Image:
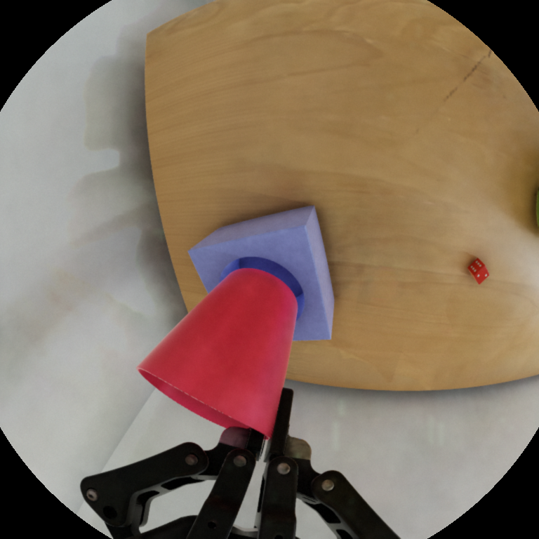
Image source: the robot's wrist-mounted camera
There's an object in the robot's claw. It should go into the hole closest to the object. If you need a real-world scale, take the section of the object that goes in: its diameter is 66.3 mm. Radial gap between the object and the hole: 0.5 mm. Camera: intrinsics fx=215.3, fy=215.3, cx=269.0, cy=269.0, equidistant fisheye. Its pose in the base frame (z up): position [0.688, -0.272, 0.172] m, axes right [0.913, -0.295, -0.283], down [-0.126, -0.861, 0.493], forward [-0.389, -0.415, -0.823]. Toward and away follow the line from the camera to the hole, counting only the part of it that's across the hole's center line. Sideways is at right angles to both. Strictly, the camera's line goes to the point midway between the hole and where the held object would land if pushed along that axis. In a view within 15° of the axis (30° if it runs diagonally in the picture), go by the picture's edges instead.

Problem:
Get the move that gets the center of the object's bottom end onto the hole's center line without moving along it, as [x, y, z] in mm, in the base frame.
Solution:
[-2.8, -2.2, 0.0]
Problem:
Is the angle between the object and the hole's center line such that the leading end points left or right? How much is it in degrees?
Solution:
0 degrees
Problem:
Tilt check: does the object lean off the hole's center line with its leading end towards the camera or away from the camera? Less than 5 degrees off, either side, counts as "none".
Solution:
Towards
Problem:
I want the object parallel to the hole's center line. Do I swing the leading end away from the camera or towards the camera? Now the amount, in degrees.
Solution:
8 degrees away
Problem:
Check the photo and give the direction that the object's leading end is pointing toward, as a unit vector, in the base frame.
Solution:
[0.10, 0.11, -0.99]
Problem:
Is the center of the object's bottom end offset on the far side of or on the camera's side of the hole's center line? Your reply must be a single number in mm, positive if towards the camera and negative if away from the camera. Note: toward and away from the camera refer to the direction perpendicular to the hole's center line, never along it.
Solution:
3.5
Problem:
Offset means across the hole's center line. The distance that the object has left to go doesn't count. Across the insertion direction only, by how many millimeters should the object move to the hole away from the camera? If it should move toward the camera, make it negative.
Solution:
+3.5 mm
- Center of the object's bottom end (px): [259, 299]
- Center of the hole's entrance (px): [259, 297]
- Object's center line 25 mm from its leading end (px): [245, 326]
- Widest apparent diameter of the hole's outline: 90 px
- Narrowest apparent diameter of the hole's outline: 67 px
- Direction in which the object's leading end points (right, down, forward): [0.33, -0.60, 0.73]
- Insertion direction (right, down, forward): [0.28, -0.49, 0.82]
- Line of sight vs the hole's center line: 42 degrees
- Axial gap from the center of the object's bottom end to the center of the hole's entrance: 6.3 mm
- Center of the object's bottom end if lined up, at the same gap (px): [256, 302]
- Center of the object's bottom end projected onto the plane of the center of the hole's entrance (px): [262, 294]
